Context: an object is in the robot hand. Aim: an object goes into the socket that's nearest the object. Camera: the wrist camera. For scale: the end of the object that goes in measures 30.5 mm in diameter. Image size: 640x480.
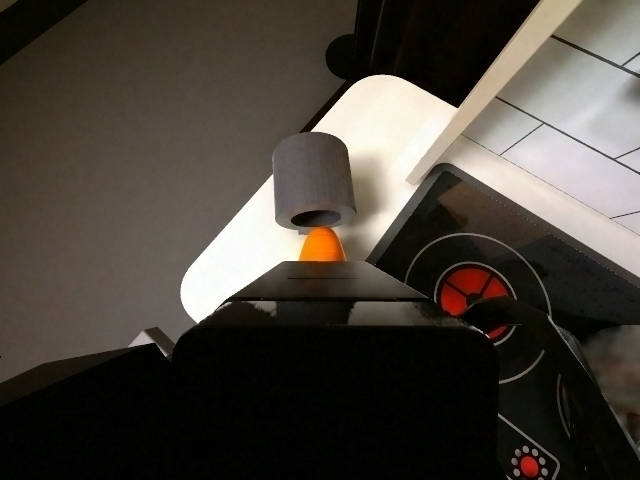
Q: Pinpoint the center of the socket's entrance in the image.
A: x=316, y=219

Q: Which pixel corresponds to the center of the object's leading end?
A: x=322, y=227

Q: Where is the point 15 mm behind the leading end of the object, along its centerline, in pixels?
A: x=322, y=250

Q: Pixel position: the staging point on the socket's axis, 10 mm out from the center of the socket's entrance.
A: x=317, y=234

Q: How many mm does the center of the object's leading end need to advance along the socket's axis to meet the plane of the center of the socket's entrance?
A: 4.9 mm

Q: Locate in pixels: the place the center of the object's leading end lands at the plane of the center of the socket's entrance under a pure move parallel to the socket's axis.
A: x=321, y=220

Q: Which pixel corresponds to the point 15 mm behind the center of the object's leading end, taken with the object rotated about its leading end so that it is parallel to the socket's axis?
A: x=324, y=250

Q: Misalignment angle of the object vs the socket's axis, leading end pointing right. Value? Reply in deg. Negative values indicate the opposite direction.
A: 6

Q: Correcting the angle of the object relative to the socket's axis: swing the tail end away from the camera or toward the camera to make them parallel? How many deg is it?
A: 0°

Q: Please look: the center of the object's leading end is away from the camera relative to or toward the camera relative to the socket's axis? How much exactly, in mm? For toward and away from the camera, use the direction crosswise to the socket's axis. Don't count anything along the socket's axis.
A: away, 1.9 mm
